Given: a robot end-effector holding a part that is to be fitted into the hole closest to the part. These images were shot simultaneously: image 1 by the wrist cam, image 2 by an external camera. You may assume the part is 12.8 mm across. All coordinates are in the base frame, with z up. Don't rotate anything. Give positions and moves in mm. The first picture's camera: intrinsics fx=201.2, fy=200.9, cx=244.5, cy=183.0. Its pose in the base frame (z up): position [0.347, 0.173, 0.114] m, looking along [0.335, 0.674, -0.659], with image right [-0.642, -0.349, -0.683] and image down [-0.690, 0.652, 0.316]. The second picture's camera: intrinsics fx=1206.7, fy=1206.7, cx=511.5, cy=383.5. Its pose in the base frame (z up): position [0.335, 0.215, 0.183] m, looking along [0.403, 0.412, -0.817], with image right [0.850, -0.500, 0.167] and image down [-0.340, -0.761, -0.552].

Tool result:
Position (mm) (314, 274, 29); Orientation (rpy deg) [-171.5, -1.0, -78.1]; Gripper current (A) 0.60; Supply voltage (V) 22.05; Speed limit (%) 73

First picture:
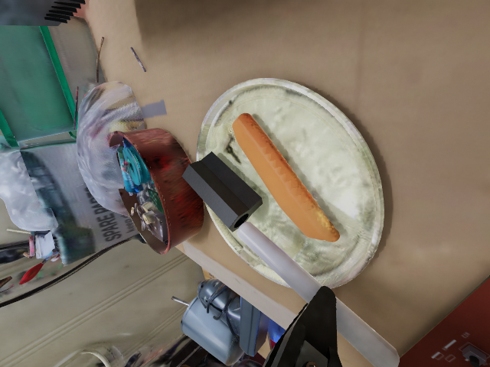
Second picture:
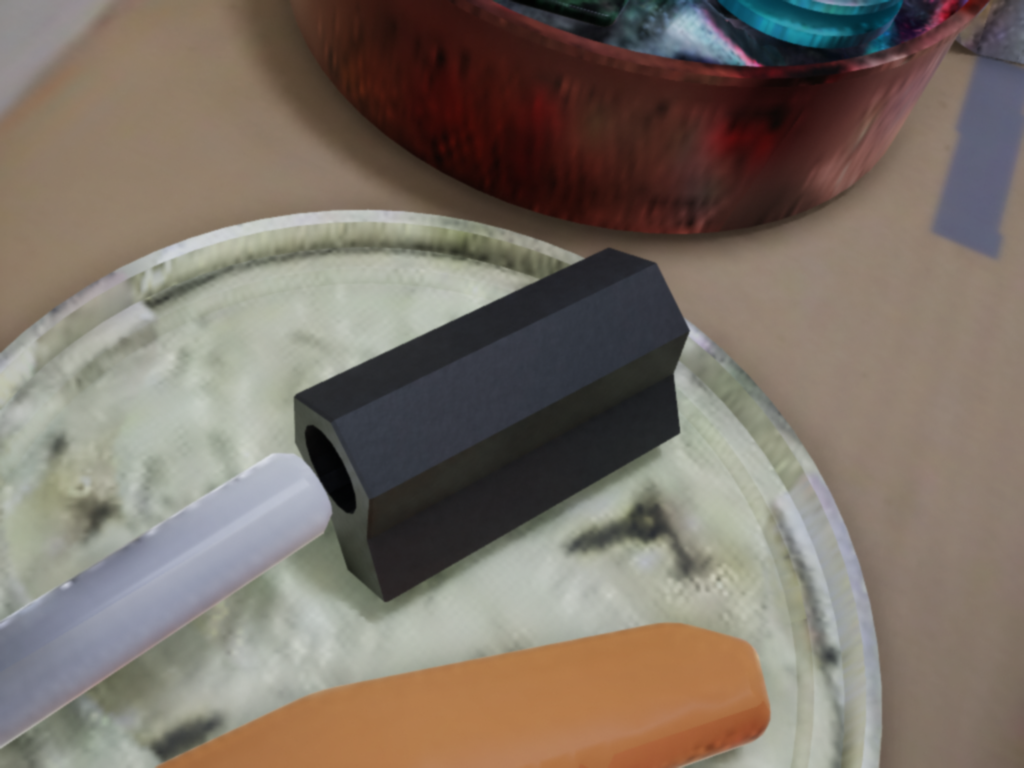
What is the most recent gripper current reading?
0.60 A

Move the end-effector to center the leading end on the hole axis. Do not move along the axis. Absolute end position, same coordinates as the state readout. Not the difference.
(314, 278, 23)
